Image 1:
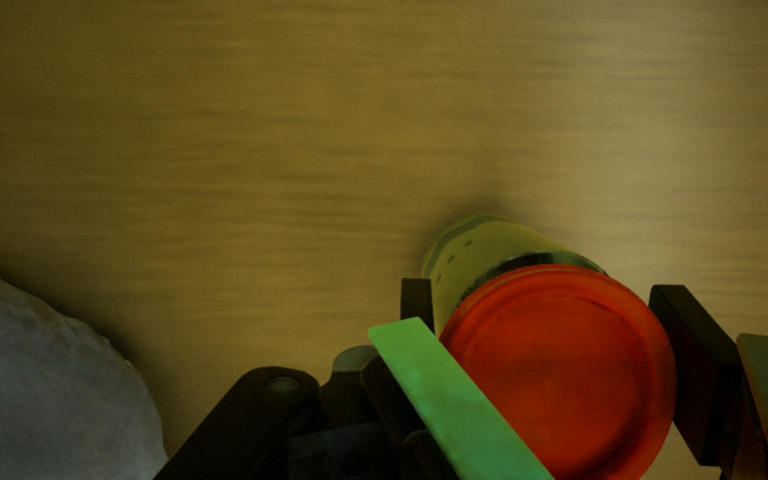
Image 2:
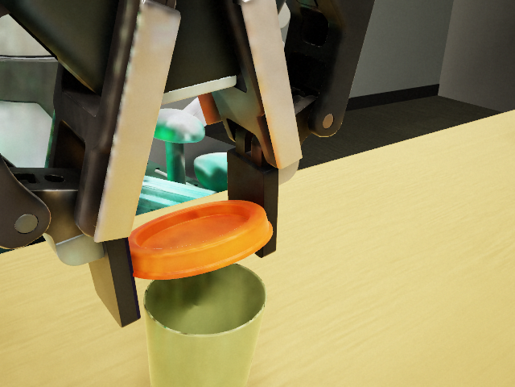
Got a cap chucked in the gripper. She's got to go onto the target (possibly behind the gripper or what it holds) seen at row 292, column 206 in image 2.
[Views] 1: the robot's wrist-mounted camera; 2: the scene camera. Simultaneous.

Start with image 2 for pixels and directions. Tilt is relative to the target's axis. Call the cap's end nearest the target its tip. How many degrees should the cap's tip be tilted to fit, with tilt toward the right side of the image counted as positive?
-12°
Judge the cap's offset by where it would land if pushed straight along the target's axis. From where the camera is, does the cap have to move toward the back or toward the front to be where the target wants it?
back
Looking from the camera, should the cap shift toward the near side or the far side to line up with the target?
Far side
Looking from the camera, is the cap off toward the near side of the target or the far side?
Near side
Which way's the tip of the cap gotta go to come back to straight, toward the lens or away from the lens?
Away
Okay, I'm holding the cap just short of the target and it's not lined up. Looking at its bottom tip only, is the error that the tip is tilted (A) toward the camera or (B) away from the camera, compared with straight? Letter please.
A
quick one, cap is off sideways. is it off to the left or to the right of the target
to the left
